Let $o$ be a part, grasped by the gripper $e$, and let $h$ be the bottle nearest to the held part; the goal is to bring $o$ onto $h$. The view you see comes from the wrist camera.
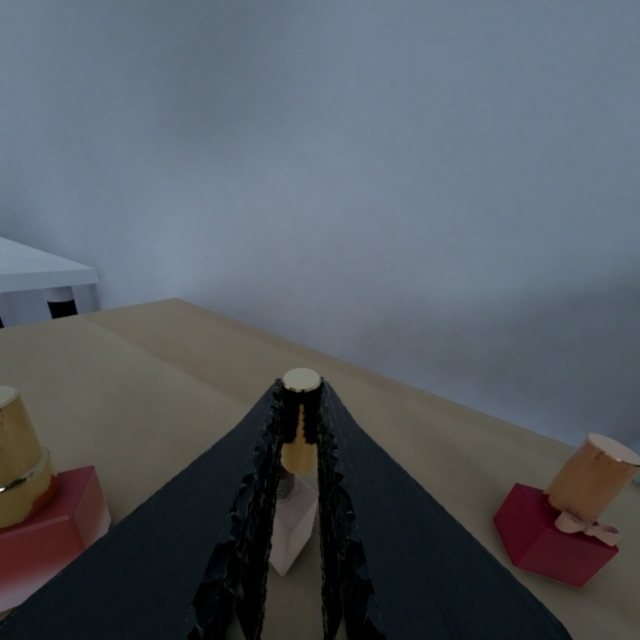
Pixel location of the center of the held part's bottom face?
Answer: (300, 455)
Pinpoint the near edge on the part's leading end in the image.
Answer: (298, 474)
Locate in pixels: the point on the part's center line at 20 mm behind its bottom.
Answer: (300, 419)
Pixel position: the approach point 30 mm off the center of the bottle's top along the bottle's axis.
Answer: (289, 419)
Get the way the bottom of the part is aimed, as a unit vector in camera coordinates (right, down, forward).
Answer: [-0.04, 0.93, 0.35]
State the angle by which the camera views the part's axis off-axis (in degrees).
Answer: 38
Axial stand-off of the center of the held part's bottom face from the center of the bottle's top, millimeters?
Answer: 10.2 mm
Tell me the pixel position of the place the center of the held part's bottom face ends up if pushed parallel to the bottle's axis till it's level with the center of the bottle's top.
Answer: (297, 472)
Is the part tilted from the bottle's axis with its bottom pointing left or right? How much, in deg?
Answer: 5° right
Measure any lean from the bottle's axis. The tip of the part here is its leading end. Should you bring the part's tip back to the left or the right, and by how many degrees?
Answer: The left, 5°
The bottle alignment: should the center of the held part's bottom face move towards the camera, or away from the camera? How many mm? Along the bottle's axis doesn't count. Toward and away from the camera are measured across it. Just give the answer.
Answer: 0.5 mm towards
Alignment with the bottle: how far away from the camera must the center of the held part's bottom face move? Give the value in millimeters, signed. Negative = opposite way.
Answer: -0.5
